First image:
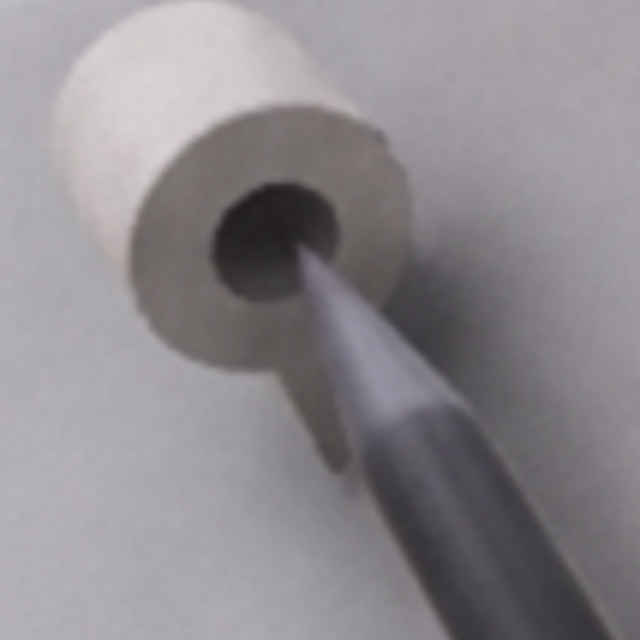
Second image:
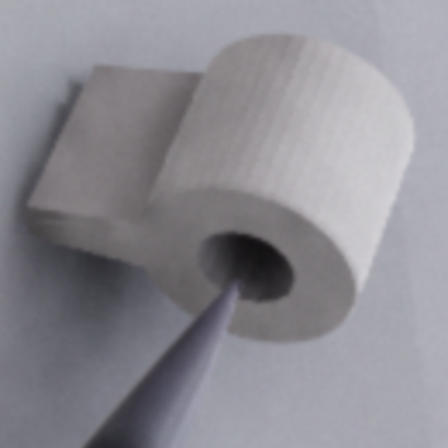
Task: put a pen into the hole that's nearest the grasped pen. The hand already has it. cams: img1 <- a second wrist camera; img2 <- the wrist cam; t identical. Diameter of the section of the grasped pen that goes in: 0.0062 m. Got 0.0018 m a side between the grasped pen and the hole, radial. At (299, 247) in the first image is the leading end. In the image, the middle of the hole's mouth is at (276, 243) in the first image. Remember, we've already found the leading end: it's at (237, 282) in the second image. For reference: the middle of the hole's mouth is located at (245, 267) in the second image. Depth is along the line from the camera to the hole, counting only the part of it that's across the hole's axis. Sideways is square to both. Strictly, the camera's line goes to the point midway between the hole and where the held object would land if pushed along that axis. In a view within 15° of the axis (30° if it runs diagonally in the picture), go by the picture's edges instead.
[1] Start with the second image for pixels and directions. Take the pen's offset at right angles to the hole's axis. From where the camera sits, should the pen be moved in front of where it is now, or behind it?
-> in front
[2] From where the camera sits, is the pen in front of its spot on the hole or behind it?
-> behind
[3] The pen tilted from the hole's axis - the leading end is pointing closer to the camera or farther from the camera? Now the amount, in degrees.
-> 1° farther
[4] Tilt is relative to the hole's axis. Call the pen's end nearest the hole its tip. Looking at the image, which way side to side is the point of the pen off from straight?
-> Right
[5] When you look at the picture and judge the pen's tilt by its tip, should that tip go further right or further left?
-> The tip should go further left.
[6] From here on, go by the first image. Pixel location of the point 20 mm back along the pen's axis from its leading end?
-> (394, 408)
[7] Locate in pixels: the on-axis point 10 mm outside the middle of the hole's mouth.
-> (324, 305)
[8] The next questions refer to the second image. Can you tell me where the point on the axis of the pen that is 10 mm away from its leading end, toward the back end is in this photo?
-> (194, 354)
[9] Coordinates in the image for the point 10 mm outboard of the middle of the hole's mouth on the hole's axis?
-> (213, 345)
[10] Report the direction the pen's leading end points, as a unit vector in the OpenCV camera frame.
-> [0.42, -0.66, 0.62]
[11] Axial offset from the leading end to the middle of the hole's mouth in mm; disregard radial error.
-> 0.9 mm
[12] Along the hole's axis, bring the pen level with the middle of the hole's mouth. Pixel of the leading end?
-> (240, 275)
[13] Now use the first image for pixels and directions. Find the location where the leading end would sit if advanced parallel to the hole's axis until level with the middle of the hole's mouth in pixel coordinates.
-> (295, 242)
